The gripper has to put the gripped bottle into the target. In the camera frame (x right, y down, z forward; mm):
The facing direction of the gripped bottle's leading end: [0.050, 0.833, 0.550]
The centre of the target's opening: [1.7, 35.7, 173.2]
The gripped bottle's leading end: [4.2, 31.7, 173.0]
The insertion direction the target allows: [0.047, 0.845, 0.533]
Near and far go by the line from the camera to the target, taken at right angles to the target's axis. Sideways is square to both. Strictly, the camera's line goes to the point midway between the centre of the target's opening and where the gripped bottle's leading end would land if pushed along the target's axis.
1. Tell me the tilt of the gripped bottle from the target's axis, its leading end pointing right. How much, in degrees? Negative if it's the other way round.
0
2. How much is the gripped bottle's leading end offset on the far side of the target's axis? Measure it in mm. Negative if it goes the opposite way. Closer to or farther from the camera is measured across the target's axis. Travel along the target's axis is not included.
1.9
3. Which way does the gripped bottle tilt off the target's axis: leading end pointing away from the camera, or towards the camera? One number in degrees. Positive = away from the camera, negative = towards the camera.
1
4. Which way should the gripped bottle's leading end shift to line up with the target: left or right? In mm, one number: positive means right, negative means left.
-2.6
